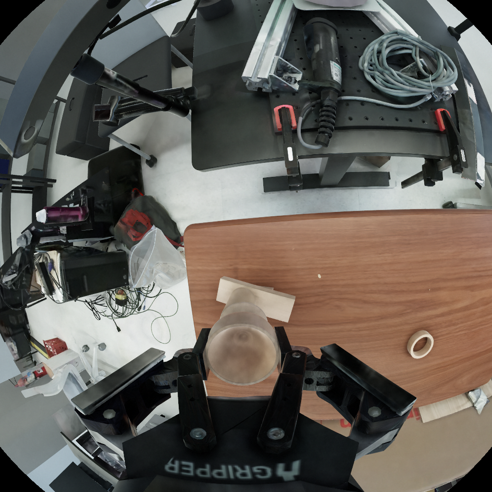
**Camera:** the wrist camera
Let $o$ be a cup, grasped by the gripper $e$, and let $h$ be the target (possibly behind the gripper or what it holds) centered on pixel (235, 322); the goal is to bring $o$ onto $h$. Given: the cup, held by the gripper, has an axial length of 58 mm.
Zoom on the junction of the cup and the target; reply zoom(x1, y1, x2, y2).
zoom(190, 260, 310, 380)
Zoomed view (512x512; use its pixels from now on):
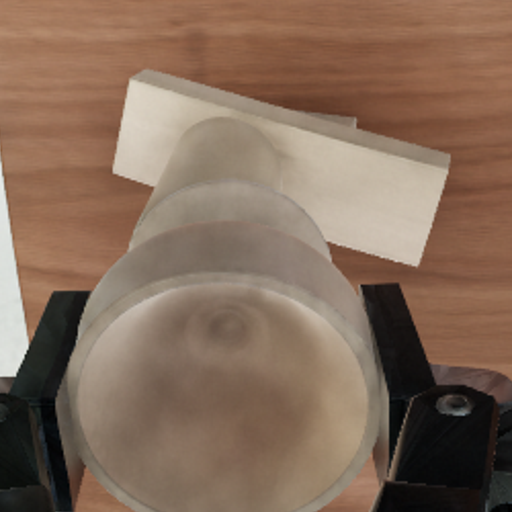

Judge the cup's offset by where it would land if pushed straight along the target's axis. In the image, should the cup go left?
Yes

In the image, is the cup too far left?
No

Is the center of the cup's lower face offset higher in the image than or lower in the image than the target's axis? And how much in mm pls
higher, 2 mm

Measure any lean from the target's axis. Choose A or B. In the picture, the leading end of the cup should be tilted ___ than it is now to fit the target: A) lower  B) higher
B

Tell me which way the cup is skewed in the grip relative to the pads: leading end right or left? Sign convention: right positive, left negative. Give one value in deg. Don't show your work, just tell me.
0

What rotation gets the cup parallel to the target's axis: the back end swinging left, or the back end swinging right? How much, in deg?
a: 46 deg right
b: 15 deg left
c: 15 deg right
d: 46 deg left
b

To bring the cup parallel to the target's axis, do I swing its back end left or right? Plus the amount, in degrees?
left, 15 deg

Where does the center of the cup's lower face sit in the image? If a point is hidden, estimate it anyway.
(229, 273)

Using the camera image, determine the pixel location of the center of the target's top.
(196, 267)

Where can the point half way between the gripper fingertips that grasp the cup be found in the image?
(226, 331)

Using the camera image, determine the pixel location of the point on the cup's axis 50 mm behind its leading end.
(222, 389)

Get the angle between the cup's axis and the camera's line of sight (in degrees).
21 deg

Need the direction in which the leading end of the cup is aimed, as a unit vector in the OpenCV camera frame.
[0.01, -0.02, 1.00]

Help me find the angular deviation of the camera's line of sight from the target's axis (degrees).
31 deg

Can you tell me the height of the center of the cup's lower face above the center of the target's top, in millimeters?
6 mm

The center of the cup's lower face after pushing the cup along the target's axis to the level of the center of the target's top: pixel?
(236, 262)

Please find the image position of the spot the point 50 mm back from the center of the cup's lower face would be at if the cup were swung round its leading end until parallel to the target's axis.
(141, 401)

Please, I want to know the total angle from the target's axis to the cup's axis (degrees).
15 deg
